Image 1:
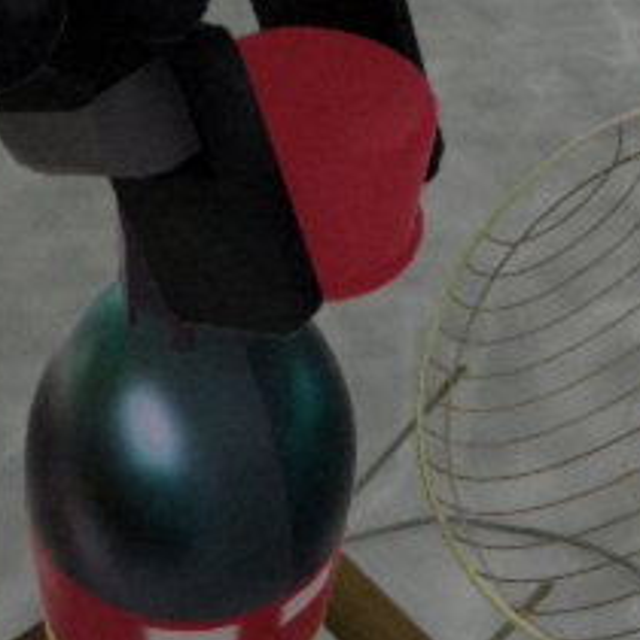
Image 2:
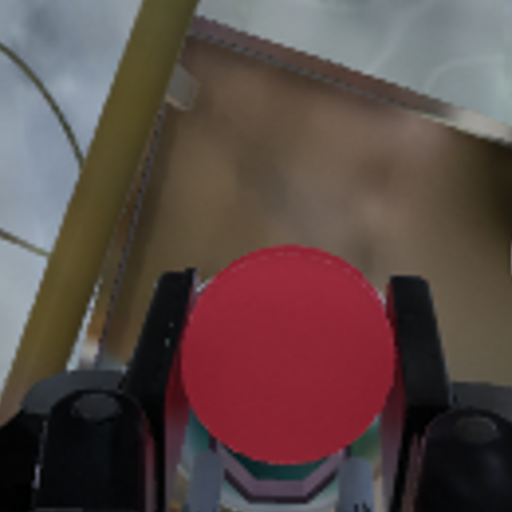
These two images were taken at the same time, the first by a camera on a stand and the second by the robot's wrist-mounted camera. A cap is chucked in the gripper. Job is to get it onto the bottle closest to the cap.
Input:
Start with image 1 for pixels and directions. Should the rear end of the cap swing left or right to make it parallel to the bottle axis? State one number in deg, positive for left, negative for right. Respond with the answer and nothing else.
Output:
0

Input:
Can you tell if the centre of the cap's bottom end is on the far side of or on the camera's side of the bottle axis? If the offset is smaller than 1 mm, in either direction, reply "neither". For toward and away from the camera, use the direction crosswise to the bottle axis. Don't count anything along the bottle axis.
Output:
camera's side

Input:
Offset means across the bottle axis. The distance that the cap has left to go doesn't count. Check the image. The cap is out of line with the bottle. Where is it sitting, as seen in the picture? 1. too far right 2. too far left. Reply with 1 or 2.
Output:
1

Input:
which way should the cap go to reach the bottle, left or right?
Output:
left

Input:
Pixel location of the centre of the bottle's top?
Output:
(203, 209)

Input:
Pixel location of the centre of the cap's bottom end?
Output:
(300, 216)

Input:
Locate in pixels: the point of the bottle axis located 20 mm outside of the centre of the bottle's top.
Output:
(207, 95)

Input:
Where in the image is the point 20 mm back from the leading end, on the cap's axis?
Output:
(317, 94)

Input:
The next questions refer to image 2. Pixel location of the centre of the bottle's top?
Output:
(281, 435)

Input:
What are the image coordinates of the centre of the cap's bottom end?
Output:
(288, 347)

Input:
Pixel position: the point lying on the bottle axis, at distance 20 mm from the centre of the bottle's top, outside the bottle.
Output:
(278, 461)

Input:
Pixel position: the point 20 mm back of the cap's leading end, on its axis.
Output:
(287, 360)

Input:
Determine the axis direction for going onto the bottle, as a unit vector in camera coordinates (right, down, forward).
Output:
[0.16, 0.19, 0.97]

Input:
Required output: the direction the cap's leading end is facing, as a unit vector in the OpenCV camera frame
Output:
[0.15, 0.20, 0.97]

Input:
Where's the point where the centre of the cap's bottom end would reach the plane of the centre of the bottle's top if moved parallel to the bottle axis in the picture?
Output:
(289, 342)

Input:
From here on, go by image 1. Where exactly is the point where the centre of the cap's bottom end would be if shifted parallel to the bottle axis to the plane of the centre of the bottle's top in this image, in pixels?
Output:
(295, 256)
